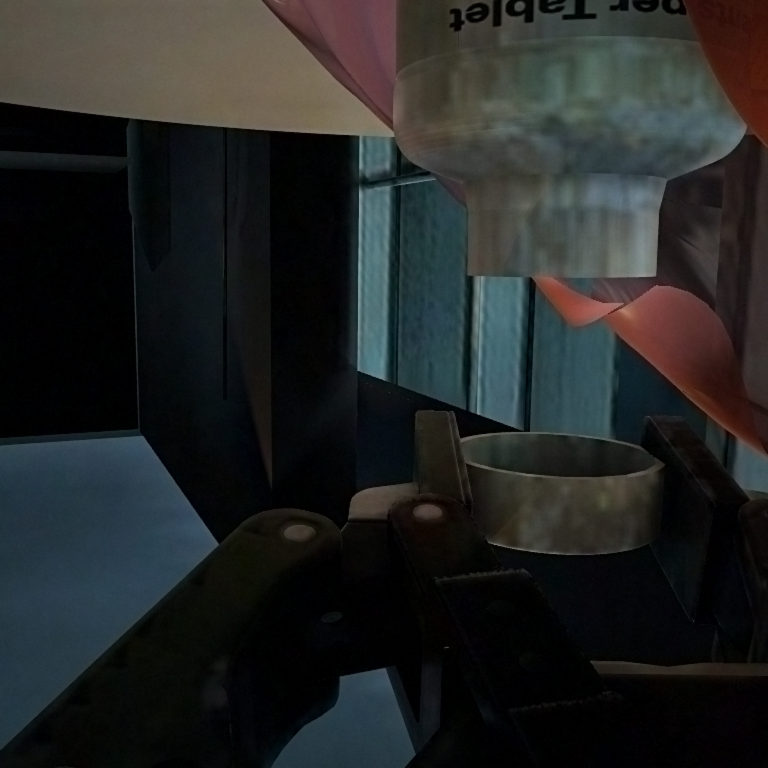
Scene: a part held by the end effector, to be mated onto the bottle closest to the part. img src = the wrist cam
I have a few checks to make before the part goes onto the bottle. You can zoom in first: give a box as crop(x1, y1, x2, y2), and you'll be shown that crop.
crop(400, 240, 760, 600)
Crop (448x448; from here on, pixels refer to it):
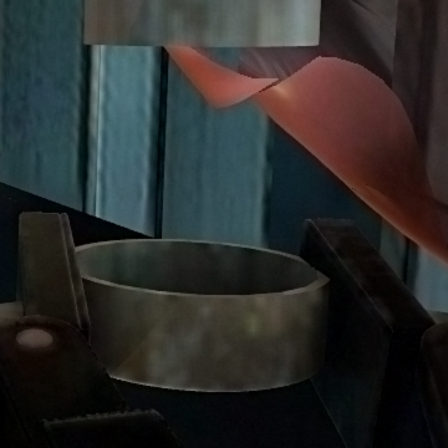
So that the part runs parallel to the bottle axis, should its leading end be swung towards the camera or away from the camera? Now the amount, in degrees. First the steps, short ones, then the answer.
Leading end at (191,264)
10 mm back along its center line: (187,330)
If it were straight, that would be at (189,330)
The difference has a component of 0.2 px towards the camera
At about 1.87 px/mm, that's 0.2 / 1.87 = 0.1 mm
Its rear end leans asin(0.1 / 10) = 1° that way, so its leading end points away from the camera
=> 1° towards
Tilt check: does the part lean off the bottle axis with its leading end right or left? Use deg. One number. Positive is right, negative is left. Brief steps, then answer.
Leading end at (191,264)
10 mm back along its center line: (187,330)
If it were straight, that would be at (189,330)
The difference has a component of 1.3 px left
At about 6.86 px/mm, that's 1.3 / 6.86 = 0.2 mm
Its rear end leans asin(0.2 / 10) = 1° that way, so its leading end points right
=> +1
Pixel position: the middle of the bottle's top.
(199,44)
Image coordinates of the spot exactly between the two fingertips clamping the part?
(178,272)
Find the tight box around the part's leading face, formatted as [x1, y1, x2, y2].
[57, 238, 330, 297]
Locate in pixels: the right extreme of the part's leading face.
(329,273)
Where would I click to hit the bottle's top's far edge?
(199,41)
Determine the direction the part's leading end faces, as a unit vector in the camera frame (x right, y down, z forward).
[0.02, -0.99, -0.14]
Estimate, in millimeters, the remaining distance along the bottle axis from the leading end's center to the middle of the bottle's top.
32.5 mm
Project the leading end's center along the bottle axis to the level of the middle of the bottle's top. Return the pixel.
(197,42)
